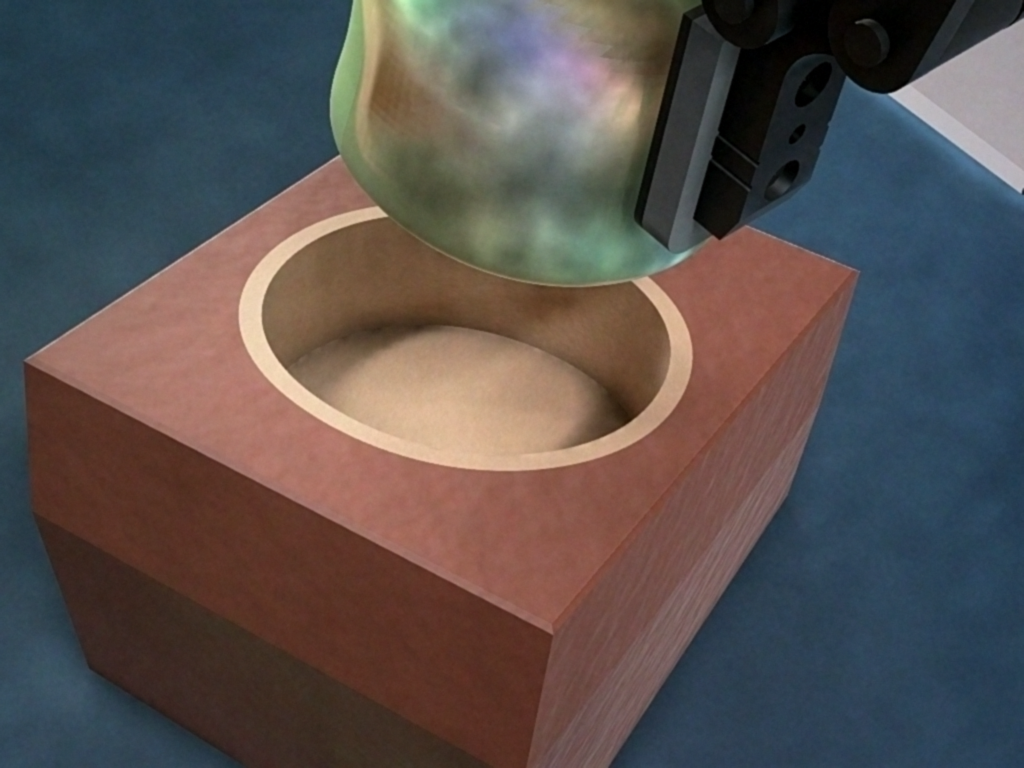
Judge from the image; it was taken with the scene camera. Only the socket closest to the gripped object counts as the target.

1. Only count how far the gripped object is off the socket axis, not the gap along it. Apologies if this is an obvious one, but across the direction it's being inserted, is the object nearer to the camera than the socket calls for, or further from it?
further
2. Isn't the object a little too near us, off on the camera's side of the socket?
No
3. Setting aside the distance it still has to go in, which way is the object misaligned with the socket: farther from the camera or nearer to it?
Farther
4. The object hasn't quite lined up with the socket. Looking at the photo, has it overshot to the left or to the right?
It has overshot to the right.
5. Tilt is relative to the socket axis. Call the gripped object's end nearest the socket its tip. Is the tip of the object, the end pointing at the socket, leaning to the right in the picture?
No
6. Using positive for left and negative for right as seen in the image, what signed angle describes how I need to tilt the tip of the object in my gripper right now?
-5°
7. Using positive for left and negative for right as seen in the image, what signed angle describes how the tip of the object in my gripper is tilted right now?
5°
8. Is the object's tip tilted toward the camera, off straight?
No.
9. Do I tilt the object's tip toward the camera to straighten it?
Yes.
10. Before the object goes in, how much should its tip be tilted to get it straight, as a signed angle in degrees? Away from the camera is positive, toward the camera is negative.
-8°
